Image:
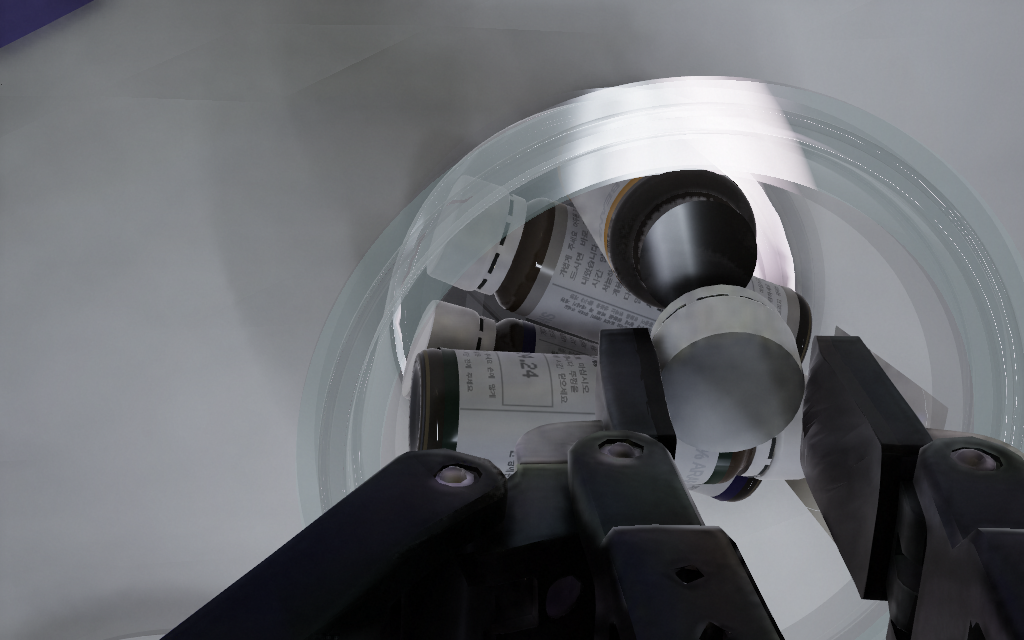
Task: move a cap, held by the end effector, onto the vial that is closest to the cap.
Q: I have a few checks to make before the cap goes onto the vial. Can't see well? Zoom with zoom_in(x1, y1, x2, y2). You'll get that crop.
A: zoom_in(490, 90, 950, 550)
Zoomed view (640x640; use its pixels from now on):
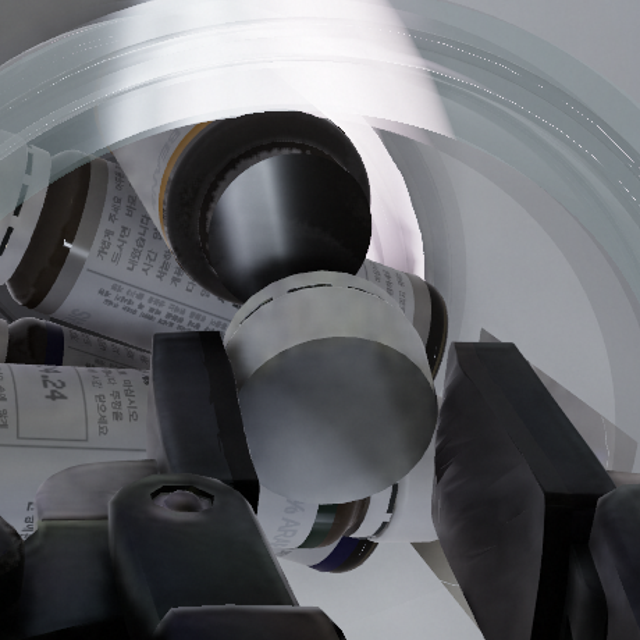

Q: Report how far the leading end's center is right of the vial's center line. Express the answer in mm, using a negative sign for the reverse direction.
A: 2.2

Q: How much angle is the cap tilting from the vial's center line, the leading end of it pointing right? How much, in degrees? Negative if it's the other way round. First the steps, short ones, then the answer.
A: Leading end at (316, 352)
10 mm back along its center line: (328, 404)
If it were straight, that would be at (342, 388)
The difference has a component of 11.7 px left
At about 9.48 px/mm, that's 11.7 / 9.48 = 1.2 mm
Its rear end leans asin(1.2 / 10) = 7° that way, so its leading end points right
=> 7

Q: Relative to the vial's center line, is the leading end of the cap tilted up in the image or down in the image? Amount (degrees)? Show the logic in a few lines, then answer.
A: Leading end at (316, 352)
10 mm back along its center line: (328, 404)
If it were straight, that would be at (342, 388)
The difference has a component of 16.7 px down in the image
At about 8.93 px/mm, that's 16.7 / 8.93 = 1.9 mm
Its rear end leans asin(1.9 / 10) = 11° that way, so its leading end points up in the image
=> Up, 11 degrees

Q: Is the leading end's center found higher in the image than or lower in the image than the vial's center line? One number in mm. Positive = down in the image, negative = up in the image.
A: 11.8
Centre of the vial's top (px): (290, 234)
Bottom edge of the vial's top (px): (285, 313)
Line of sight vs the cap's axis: 34 degrees
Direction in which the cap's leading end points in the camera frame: [0.02, -0.52, 0.85]
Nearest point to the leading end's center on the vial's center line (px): (302, 249)
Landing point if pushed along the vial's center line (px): (303, 335)
